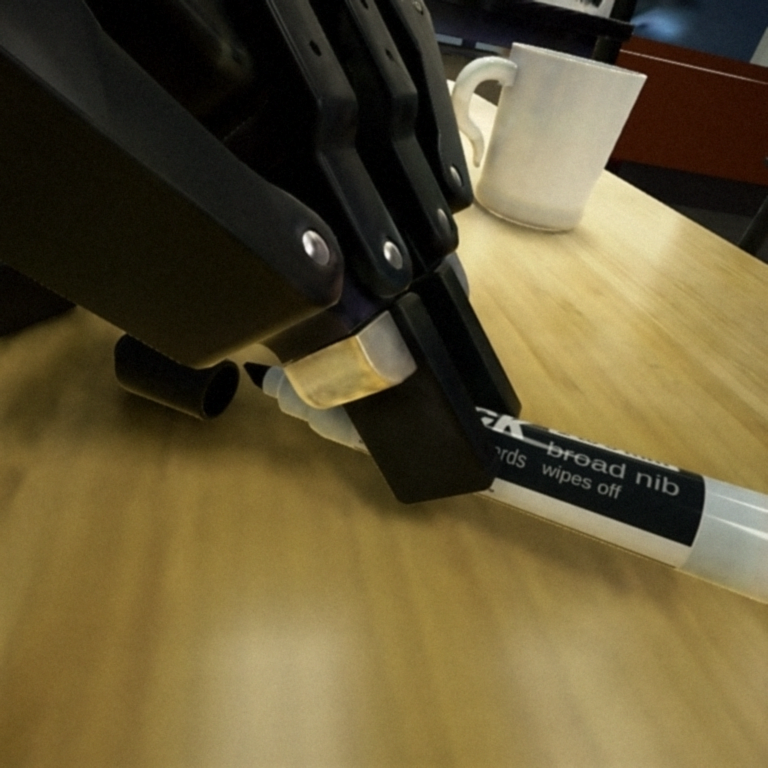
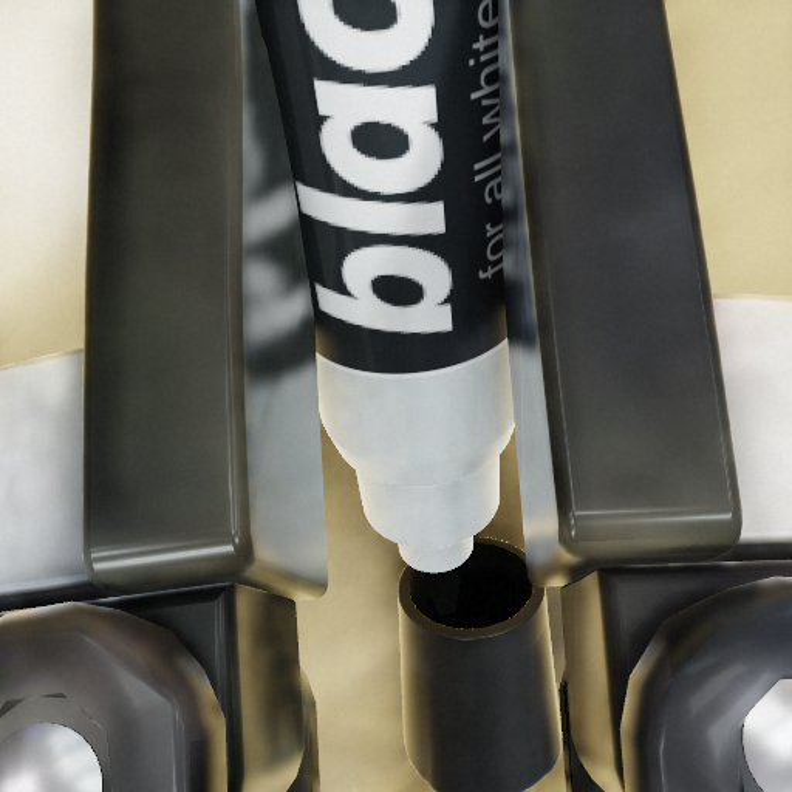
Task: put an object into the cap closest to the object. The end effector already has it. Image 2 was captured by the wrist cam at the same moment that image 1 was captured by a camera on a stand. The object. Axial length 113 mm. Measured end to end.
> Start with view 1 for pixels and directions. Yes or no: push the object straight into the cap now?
No. Tilt the object's tail end 5° toward the bottom of the picture and 4° further from the camera, pivoting on its leading end. Move the object 7 mm toward the bottom of the picture and 3 mm further from the camera. Then guide it straight in.
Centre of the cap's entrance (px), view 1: [220, 391]
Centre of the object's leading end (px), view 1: [245, 368]
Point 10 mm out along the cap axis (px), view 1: [255, 408]
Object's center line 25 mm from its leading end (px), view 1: [340, 400]
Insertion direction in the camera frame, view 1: [-0.89, -0.38, 0.23]
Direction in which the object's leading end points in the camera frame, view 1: [-0.91, -0.29, 0.29]
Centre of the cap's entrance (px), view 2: [470, 583]
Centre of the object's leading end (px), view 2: [443, 601]
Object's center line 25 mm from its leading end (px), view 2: [421, 391]
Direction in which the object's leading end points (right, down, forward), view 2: [0.10, 0.80, 0.59]
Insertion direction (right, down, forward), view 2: [0.10, 0.86, 0.50]
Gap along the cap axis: 5 mm
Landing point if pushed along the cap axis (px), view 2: [446, 636]
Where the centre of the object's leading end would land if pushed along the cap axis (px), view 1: [229, 361]
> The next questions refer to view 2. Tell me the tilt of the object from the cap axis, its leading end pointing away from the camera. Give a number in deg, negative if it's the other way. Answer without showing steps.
6
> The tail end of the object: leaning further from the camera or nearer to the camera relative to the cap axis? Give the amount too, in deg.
6° nearer
